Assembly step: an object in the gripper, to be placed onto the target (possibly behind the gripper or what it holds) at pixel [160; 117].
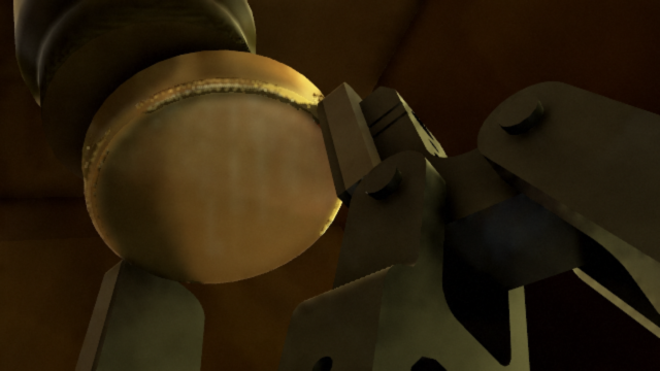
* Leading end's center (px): (217, 163)
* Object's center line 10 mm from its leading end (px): (223, 194)
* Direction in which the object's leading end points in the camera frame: [-0.24, -0.62, 0.75]
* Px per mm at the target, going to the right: 5.2
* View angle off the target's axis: 40 deg
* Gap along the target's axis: 8.2 mm
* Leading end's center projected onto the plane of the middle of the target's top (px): (208, 137)
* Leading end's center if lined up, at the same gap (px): (167, 144)
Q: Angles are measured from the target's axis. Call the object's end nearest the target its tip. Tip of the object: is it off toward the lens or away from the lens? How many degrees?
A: Away from the lens, 8°
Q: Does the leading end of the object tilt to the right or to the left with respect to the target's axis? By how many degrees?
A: Right, 5 deg
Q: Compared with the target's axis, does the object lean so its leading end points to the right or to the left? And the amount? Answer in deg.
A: Right, 5 deg
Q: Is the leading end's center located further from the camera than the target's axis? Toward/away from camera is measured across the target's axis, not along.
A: Yes
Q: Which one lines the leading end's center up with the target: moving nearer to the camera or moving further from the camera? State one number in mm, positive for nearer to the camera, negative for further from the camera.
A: 8.5
